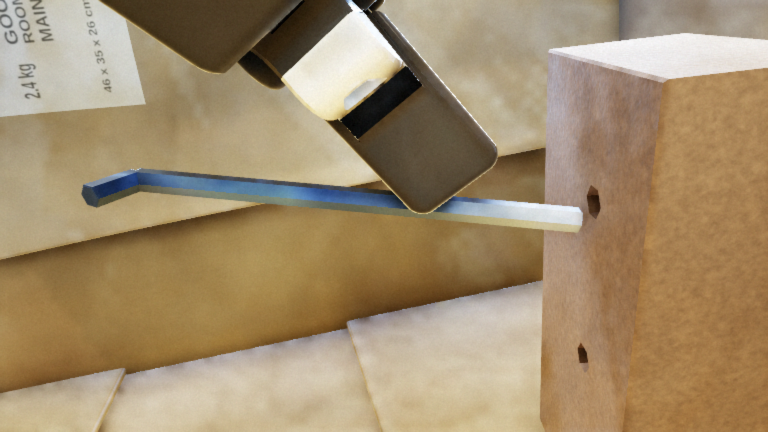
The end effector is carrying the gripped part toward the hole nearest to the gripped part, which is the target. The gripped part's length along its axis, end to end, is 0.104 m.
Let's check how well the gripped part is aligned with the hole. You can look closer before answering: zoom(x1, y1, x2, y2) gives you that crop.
zoom(420, 120, 630, 330)
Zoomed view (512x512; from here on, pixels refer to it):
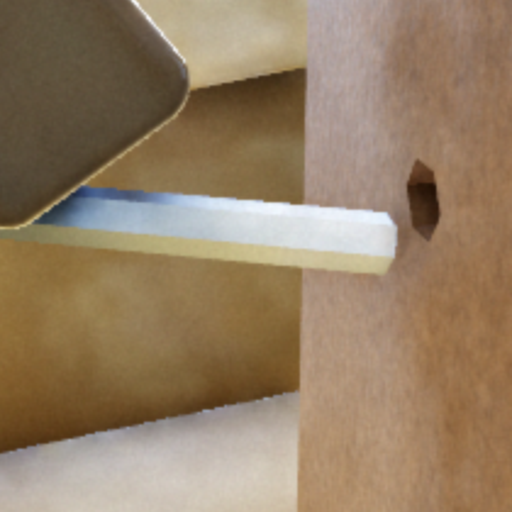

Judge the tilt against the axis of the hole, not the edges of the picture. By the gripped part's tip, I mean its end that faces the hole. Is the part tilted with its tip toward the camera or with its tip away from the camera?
It's tilted 2° with its tip toward the camera.

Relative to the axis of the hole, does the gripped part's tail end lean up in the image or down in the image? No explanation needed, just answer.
Up

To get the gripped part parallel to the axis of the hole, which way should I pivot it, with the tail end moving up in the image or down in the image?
Down

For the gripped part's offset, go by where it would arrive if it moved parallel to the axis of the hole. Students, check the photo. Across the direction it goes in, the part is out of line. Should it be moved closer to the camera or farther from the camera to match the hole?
Closer

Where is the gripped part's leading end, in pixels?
[387, 244]

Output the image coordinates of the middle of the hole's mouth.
[422, 200]

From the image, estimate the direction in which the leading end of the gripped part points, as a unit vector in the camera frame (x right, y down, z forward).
[0.99, 0.09, -0.09]

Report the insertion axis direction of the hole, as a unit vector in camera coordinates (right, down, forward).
[0.99, -0.11, -0.04]

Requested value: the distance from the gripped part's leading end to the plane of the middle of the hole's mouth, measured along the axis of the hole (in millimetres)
2.3 mm

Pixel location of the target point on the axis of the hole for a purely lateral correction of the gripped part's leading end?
[395, 203]

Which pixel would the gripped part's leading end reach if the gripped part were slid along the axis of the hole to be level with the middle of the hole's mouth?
[414, 241]

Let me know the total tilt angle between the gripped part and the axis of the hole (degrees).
12 degrees
